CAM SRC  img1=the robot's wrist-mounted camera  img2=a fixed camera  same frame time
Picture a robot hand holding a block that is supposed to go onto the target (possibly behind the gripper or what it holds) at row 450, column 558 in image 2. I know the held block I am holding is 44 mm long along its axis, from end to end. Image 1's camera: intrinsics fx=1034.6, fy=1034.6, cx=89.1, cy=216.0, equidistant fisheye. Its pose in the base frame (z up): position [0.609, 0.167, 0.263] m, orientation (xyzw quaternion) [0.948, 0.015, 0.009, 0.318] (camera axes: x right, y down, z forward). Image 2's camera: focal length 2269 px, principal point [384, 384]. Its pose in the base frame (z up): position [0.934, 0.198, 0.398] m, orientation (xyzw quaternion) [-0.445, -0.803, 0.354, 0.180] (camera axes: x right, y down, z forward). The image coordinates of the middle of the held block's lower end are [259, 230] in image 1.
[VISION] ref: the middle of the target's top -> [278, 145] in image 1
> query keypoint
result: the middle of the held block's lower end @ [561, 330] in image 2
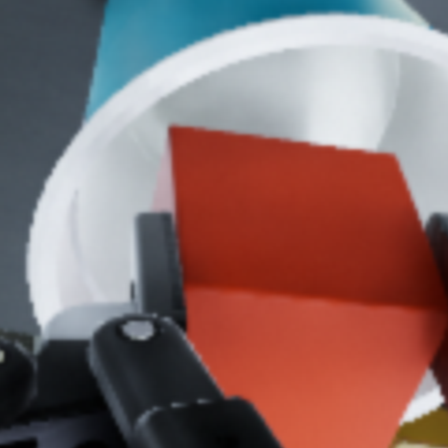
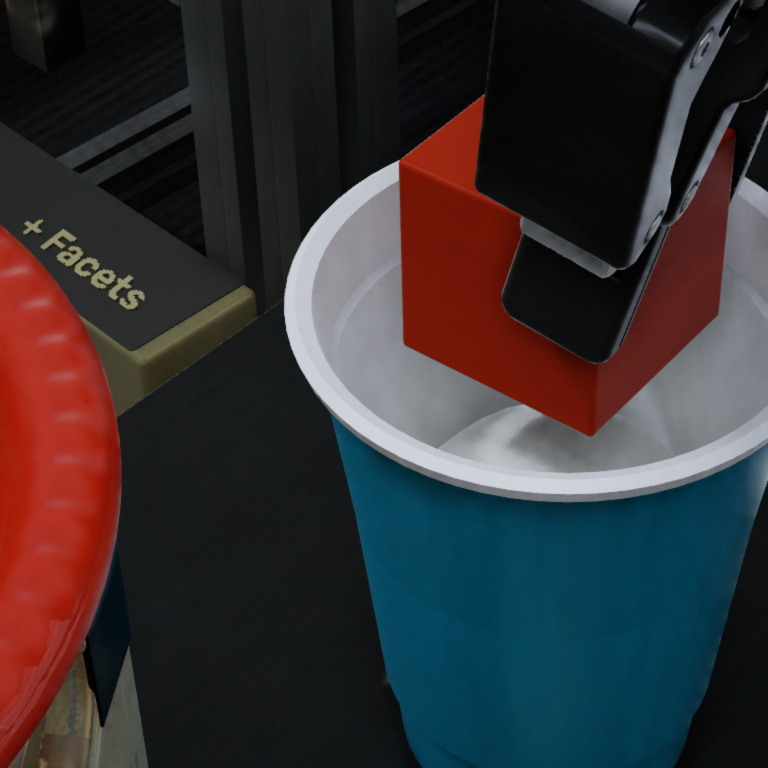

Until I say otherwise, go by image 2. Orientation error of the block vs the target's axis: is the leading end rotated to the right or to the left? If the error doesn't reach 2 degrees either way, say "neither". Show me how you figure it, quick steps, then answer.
Leading end at [561, 330]
10 mm back along its center line: [563, 290]
If it were straight, that would be at [563, 291]
The difference has a component of 0.0 px to the left
At about 5.32 px/mm, that's 0.0 / 5.32 = 0.0 mm
Its rear end leans asin(0.0 / 10) = 0° that way
So: neither
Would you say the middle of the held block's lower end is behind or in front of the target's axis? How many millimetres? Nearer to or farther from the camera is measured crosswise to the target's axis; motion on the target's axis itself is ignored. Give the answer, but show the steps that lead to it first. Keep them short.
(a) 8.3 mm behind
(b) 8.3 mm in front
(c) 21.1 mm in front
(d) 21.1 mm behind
Image 2: leading end at [561, 330], target at [558, 450]
Image 1: leading end at [259, 230], target at [278, 145]
Let g be the gap along the axis, d the offset away from image 2's camera, and s the offset to the right in image 2
s ≈ -0.3 mm
In image 2 it looks 22.9 mm out along the axis: 0.71 g + 0.71 d = 22.9
In image 1 it looks -8.2 mm across the axis (right is positive): -0.99 d - 0.12 s = -8.2
Solving: g = 23.9 mm, d = 8.3 mm
So: a
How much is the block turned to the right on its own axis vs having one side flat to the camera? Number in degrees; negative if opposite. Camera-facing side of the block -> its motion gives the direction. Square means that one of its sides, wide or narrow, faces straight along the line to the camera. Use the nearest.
-34
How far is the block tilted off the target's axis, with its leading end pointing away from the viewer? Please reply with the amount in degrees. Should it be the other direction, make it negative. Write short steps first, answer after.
If it were straight, the block would be seen about 48° from end-on
It's seen about 50° from end-on
Its rear end leans 50 - 48 = 2° away from the viewer, so its leading end points toward the viewer
So: -2
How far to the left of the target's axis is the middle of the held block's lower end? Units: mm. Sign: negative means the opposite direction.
0.3
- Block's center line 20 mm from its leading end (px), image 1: [271, 299]
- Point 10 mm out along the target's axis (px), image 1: [286, 172]
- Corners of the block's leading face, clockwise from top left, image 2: [401, 346], [534, 231], [720, 315], [591, 440]
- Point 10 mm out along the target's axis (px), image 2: [559, 413]
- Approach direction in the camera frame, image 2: [0.03, 0.73, 0.69]
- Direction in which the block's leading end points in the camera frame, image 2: [0.02, 0.74, 0.67]
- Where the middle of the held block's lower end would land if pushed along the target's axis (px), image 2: [558, 420]
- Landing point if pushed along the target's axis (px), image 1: [243, 160]
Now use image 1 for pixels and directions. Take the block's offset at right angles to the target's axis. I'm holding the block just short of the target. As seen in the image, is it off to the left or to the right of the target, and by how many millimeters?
To the left, 8.1 mm
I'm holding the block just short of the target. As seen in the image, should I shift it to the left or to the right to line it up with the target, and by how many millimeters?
To the right, 8.1 mm
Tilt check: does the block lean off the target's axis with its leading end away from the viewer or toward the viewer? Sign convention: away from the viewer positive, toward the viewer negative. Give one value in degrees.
0
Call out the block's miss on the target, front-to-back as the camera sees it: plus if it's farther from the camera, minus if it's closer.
+1.5 mm
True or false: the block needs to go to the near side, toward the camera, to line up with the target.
True
